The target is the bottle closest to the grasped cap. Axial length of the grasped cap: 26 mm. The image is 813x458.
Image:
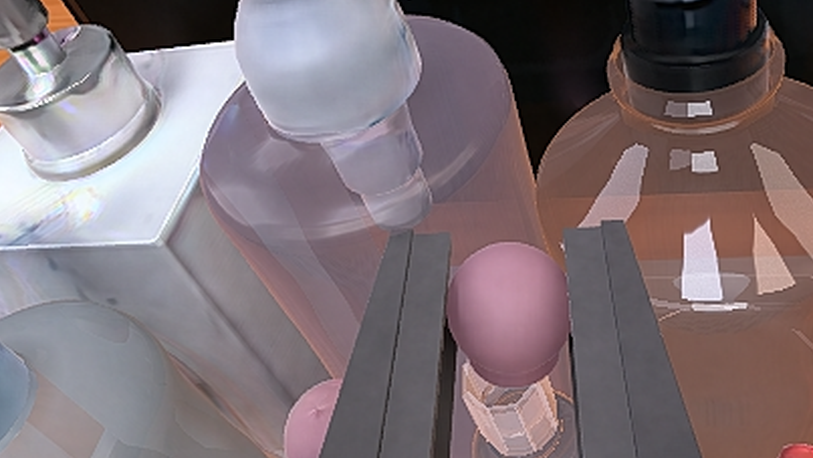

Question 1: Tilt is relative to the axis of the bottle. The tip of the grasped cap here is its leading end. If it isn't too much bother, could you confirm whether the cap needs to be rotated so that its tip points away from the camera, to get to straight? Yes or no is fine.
Yes
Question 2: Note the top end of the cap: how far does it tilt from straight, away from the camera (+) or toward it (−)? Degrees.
3.3°
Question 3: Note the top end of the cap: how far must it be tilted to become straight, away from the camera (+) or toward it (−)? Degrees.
-3.3°
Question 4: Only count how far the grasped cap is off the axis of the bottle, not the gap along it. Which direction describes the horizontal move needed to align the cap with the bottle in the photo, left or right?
Left
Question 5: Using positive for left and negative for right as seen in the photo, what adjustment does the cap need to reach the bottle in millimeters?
+4.5 mm
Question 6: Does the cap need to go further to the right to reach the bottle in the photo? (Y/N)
N
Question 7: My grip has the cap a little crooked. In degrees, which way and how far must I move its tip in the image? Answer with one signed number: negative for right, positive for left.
-11.2°
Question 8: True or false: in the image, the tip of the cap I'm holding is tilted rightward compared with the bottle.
False
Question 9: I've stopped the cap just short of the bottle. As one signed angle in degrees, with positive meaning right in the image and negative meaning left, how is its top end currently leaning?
11.2°
